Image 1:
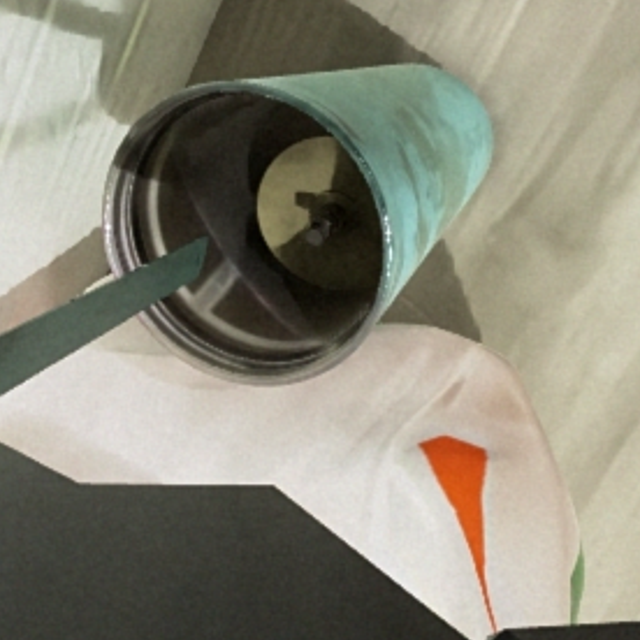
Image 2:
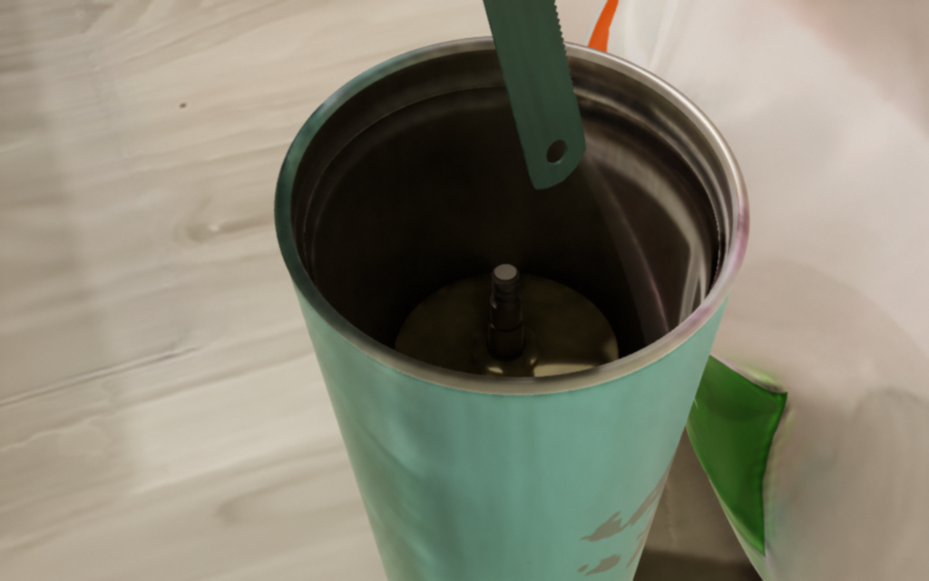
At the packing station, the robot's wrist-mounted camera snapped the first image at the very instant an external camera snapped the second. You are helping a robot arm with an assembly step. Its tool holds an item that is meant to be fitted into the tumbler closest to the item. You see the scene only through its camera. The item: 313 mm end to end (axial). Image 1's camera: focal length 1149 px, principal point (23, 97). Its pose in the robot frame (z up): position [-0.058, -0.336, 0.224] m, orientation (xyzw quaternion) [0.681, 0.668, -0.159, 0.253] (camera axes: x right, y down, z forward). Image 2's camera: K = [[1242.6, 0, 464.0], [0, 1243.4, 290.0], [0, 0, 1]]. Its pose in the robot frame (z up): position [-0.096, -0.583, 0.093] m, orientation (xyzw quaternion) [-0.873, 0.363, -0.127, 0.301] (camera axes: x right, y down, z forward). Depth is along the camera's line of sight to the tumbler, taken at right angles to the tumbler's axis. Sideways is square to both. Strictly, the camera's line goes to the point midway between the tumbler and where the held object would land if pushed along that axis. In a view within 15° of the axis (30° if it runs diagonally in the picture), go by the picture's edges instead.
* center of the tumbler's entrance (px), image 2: (511, 189)
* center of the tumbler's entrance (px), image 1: (235, 236)
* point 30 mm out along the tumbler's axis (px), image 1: (191, 261)
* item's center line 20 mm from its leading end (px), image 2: (540, 103)
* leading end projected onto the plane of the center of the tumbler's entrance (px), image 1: (211, 248)

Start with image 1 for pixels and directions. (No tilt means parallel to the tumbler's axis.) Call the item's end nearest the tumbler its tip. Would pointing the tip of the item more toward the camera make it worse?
No
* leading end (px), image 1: (204, 252)
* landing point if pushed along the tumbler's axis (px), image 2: (557, 199)

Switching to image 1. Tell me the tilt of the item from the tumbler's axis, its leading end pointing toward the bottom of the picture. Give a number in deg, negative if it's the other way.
0
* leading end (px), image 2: (559, 181)
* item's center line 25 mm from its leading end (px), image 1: (183, 264)
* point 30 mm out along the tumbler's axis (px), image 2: (517, 74)

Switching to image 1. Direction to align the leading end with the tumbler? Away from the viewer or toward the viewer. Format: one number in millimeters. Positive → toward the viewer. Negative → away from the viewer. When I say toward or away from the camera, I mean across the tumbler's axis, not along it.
9.3

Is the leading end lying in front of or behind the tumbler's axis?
behind
